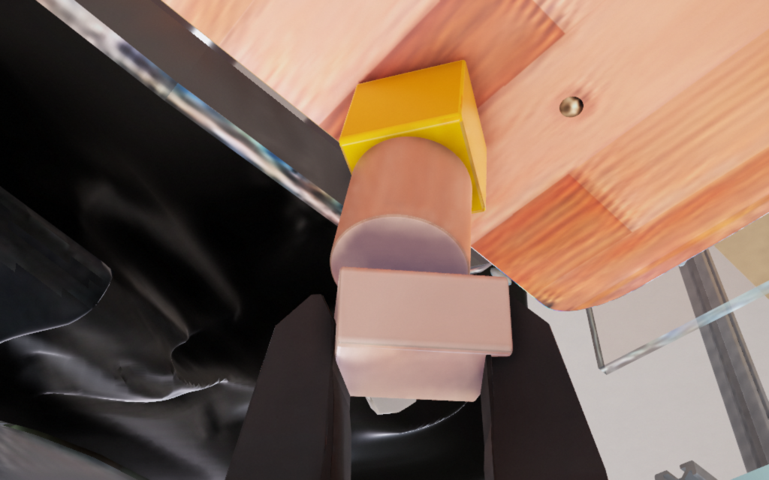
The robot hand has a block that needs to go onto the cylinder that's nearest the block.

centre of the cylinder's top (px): (399, 271)
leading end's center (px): (412, 303)
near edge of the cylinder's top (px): (405, 215)
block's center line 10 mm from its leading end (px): (413, 352)
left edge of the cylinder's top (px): (328, 262)
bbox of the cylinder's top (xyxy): [329, 215, 469, 321]
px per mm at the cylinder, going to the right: 4.9
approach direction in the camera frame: [0.11, -0.63, 0.77]
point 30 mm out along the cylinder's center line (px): (381, 388)
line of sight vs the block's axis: 65 deg
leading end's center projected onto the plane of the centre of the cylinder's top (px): (416, 271)
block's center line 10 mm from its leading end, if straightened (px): (408, 342)
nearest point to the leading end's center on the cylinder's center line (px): (394, 304)
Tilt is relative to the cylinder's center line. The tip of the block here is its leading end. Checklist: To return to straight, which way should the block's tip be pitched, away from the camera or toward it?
The tip should be pitched 20° away from the camera.
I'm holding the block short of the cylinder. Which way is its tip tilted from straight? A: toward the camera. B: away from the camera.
A
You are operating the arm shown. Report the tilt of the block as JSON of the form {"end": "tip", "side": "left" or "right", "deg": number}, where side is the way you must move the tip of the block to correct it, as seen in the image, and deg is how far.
{"end": "tip", "side": "right", "deg": 7}
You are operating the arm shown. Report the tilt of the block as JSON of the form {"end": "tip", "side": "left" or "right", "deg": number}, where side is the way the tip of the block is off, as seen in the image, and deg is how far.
{"end": "tip", "side": "left", "deg": 7}
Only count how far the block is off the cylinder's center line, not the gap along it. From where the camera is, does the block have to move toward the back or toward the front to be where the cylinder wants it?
back
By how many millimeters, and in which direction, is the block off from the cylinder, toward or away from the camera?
1 mm toward the camera
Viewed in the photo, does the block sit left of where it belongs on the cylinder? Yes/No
No
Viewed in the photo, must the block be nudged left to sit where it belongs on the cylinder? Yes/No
Yes
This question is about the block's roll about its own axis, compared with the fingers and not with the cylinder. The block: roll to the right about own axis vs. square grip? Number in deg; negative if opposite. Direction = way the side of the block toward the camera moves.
11
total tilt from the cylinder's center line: 21 deg
